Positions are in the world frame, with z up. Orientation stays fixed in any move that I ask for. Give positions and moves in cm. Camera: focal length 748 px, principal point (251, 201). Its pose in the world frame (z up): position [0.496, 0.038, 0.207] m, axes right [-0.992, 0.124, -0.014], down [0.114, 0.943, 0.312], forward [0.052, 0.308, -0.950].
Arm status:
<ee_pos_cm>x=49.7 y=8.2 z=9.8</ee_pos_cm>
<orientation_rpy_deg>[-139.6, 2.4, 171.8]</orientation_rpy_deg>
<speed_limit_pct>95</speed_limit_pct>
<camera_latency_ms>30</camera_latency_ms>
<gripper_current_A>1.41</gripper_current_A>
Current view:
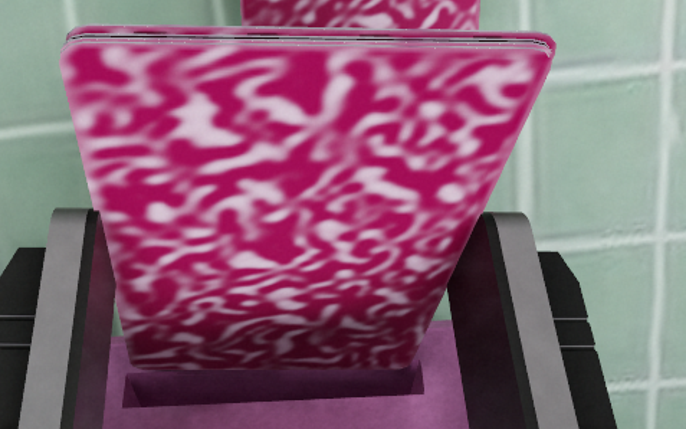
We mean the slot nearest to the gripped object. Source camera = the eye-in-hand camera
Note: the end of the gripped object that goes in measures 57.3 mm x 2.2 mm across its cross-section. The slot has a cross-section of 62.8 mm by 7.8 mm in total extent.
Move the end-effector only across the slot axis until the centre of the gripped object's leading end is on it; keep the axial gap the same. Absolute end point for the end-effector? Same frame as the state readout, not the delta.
x=49.7 y=8.3 z=10.0
